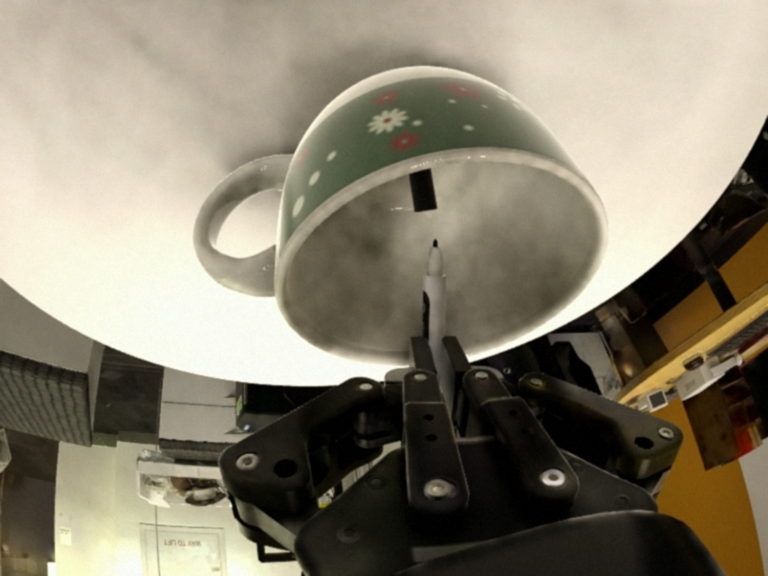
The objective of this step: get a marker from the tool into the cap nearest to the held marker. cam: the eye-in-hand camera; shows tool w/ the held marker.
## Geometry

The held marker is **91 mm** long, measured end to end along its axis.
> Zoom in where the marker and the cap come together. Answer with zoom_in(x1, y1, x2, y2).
zoom_in(360, 200, 500, 340)
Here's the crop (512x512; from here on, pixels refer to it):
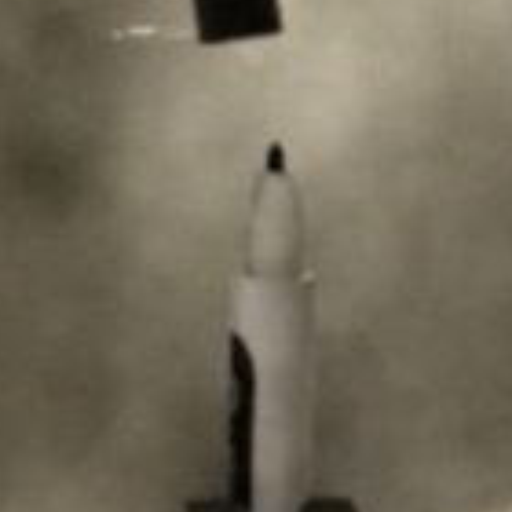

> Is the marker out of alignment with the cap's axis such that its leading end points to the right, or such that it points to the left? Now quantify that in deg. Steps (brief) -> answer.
Leading end at (275, 139)
30 mm back along its center line: (270, 393)
If it were straight, that would be at (311, 387)
The difference has a component of 41.1 px to the left
At about 8.36 px/mm, that's 41.1 / 8.36 = 4.9 mm
Its rear end leans asin(4.9 / 30) = 9° that way, so its leading end points to the right
Answer: right, 9°

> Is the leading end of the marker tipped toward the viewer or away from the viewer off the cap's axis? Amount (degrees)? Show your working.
If it were straight, the marker would be seen about 94° from end-on
It's seen about 89° from end-on
Its rear end leans 94 - 89 = 5° toward the viewer, so its leading end points away from the viewer
Answer: away, 5°
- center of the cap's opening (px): (241, 40)
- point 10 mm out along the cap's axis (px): (254, 124)
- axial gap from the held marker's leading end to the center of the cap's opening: 12.1 mm
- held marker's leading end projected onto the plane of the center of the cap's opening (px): (259, 37)
